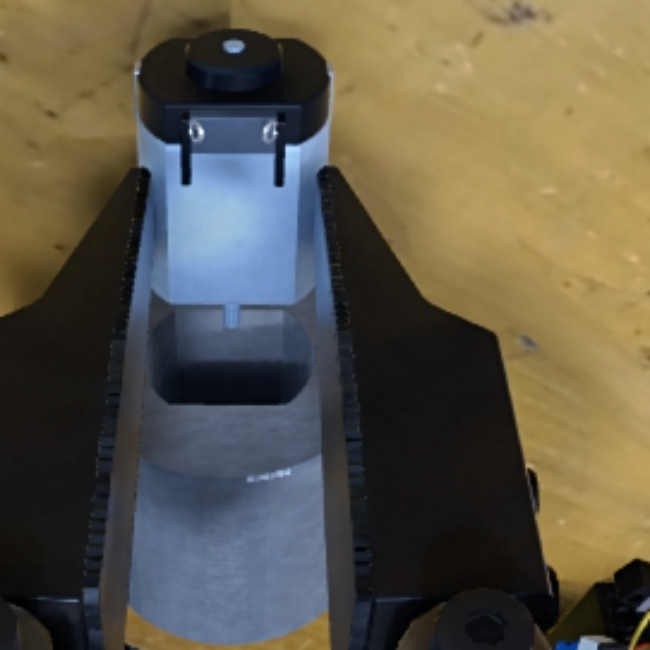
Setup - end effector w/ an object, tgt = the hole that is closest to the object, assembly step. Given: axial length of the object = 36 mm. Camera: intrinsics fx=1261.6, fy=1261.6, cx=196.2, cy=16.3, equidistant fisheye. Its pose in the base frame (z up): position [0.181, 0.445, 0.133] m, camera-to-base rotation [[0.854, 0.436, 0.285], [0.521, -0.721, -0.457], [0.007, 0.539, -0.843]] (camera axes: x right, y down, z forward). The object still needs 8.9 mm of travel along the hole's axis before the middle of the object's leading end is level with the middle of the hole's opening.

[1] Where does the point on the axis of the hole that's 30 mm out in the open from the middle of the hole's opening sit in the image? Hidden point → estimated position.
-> (226, 167)
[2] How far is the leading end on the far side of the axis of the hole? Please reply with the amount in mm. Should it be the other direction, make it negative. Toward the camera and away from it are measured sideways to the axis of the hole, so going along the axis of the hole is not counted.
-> -3.1
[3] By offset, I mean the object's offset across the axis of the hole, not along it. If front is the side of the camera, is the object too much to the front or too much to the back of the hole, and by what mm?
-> Too much to the front, 3.1 mm.
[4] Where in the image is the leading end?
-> (231, 324)
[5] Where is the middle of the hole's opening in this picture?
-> (228, 356)
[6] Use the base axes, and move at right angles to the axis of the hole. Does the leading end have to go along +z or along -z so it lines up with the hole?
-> -z
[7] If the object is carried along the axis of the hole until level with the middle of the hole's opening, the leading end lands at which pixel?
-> (231, 374)
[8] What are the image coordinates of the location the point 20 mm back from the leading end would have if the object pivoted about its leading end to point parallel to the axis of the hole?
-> (230, 194)
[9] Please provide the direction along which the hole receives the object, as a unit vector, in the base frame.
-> [0.54, -0.84, 0.00]
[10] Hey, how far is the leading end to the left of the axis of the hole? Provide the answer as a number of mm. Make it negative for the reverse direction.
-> -0.4
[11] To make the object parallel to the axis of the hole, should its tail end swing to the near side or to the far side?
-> Near side
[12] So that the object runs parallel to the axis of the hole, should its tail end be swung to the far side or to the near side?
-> Near side
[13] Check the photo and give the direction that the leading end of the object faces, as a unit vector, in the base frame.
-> [0.52, -0.84, 0.13]
